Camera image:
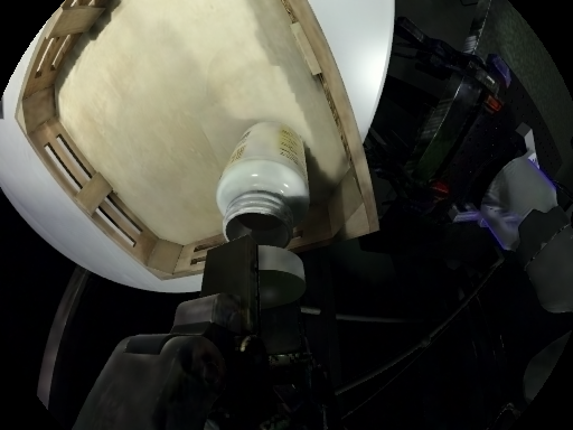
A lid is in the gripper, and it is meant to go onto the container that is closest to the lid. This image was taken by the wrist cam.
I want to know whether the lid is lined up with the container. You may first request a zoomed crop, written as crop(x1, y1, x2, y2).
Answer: crop(170, 150, 320, 300)
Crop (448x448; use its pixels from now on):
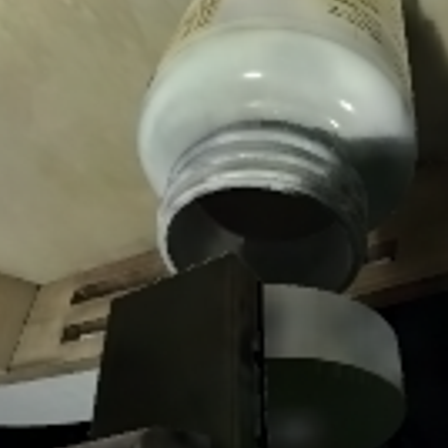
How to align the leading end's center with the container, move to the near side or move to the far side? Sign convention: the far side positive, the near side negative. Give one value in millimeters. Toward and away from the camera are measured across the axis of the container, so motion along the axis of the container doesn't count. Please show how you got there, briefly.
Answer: Leading end at (271, 362), container at (258, 255)
Gap along the axis ≈ 17.6 mm
Pushed straight on, it lands at (281, 276)
Its miss has a component of 17.7 px to the far side
Scale that way ≈ 3.7 px/mm
Offset = 17.7 / 3.7 = 4.8 mm
Answer: -4.8
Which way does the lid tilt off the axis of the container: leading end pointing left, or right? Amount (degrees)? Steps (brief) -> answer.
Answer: Leading end at (271, 362)
10 mm back along its center line: (273, 419)
If it were straight, that would be at (265, 419)
The difference has a component of 8.6 px right
At about 6.76 px/mm, that's 8.6 / 6.76 = 1.3 mm
Its back end leans asin(1.3 / 10) = 7° that way, so its leading end points left
Answer: 7° left
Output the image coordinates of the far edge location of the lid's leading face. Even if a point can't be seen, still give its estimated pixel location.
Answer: (262, 419)
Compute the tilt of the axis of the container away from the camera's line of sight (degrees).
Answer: 50
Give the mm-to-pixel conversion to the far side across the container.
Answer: 3.8
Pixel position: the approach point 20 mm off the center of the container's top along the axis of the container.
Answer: (243, 356)
